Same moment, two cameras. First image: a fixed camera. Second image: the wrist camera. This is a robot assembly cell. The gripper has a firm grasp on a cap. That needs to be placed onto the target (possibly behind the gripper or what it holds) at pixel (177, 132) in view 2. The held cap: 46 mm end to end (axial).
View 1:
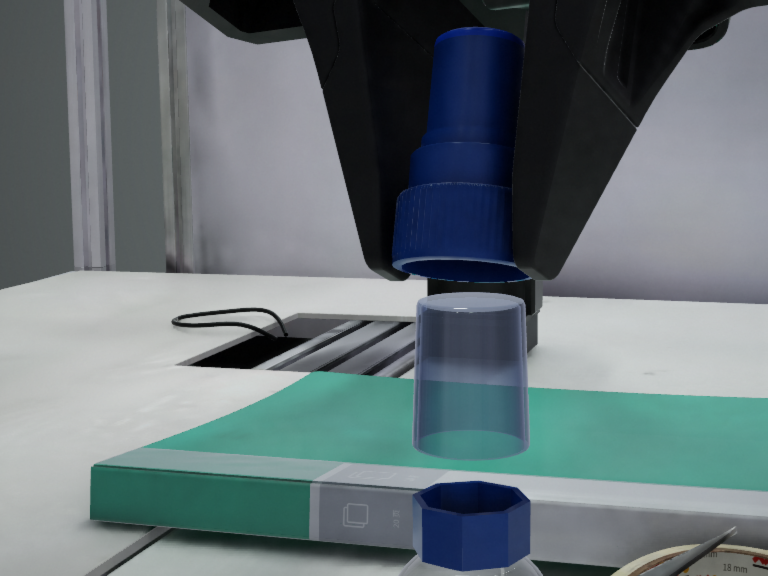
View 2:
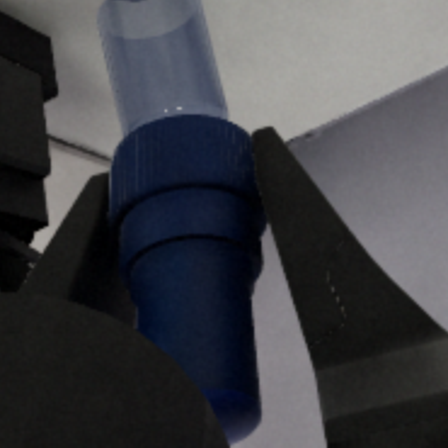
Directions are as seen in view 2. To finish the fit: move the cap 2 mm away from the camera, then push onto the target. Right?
No. That move goes the wrong way. Tilt the cap's back end 8.1 deg right and 15.1 deg away from the camera, pivoting on its leading end. Move the cap 2 mm toward the camera. Then push it straight on.
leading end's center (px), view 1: [466, 271]
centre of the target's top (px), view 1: [470, 299]
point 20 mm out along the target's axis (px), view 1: [470, 193]
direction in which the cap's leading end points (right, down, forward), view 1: [-0.07, 0.99, -0.15]
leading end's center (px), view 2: [186, 162]
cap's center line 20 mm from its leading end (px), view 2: [191, 262]
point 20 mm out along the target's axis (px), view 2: [202, 237]
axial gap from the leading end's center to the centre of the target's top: 6 mm
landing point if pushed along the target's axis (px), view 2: [179, 135]
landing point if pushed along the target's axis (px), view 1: [466, 300]
